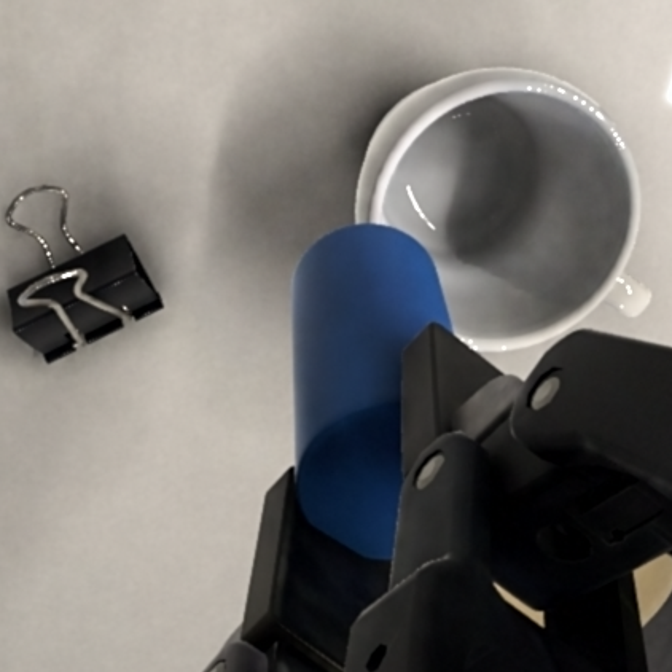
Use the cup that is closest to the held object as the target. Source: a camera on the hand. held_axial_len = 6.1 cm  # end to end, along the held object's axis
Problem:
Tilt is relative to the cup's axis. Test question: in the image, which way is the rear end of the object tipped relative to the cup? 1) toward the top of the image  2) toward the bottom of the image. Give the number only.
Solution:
2

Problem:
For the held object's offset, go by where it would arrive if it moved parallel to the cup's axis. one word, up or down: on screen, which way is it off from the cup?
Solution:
down

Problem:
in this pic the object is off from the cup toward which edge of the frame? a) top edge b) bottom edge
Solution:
b

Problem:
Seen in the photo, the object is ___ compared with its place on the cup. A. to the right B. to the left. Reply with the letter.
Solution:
B

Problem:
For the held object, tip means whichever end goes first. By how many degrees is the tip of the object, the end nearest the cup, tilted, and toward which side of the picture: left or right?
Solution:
7.1° to the right

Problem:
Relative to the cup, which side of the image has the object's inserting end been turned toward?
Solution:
Right

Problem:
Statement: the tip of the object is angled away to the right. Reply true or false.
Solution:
true
